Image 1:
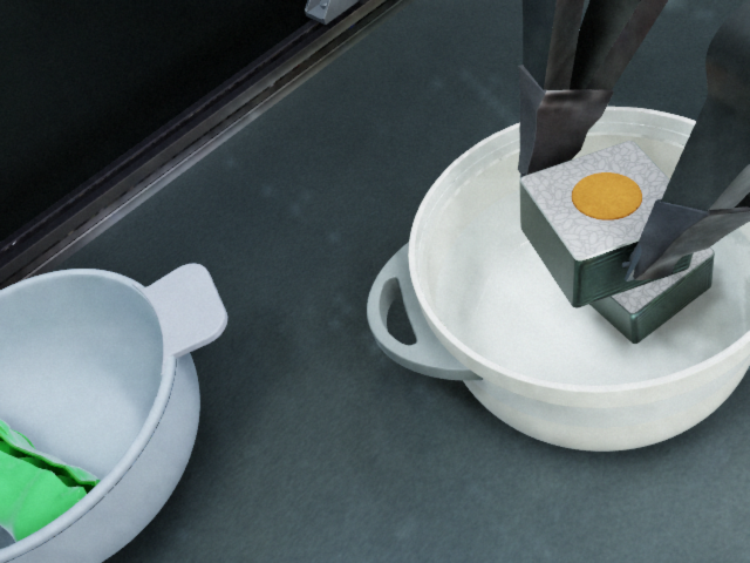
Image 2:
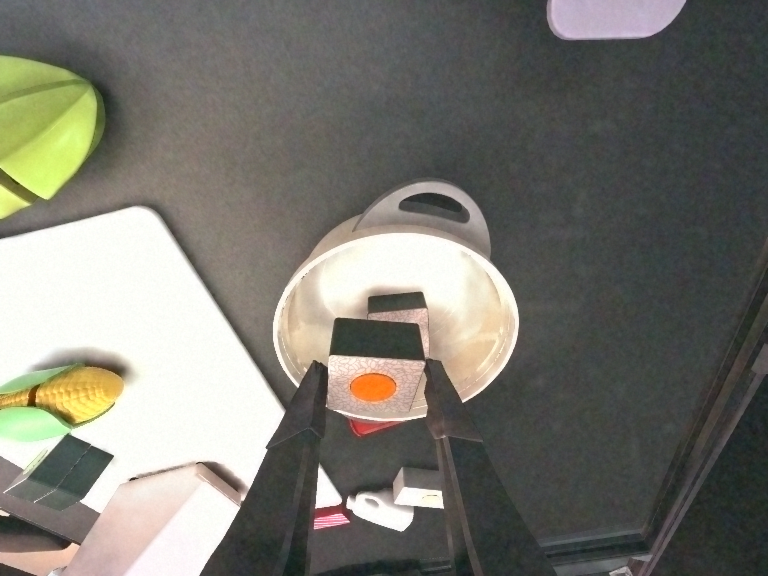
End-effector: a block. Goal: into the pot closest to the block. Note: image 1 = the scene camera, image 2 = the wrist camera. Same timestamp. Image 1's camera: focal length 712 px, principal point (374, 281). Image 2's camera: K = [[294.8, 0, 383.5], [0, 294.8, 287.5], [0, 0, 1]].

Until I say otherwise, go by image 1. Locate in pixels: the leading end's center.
(601, 248)

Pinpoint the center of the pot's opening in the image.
(588, 228)

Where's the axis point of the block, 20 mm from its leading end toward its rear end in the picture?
(606, 199)

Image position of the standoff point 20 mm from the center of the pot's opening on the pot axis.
(586, 182)

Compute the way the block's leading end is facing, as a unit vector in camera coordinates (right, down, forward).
[0.16, 0.65, 0.75]

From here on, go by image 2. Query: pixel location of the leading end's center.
(373, 347)

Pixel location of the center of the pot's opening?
(396, 347)

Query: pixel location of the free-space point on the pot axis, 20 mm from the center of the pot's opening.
(400, 380)

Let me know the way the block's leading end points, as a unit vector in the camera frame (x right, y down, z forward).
[-0.03, -0.61, 0.79]

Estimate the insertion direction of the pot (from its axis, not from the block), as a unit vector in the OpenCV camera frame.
[-0.03, -0.53, 0.85]

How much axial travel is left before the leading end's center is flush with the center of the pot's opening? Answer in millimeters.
3.3 mm

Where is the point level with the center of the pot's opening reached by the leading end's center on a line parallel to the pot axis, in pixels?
(373, 342)

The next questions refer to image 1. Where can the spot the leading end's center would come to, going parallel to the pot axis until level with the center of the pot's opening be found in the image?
(601, 255)

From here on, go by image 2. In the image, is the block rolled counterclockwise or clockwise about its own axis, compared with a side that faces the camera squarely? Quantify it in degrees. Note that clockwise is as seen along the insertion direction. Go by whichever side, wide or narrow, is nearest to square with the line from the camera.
Clockwise, 6.3°

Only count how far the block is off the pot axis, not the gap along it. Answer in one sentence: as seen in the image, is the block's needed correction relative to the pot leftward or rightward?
Its needed correction is rightward.

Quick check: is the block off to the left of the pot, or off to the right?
It's off to the left.

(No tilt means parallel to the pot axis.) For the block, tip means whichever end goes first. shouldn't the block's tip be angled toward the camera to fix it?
no

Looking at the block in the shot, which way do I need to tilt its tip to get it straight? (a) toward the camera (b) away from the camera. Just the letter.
b

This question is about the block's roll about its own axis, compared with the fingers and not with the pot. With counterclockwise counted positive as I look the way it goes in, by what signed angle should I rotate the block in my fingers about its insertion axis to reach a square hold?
8.4°

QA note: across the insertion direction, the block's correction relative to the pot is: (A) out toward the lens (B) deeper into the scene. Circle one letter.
B

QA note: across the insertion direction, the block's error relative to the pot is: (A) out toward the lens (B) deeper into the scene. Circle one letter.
A
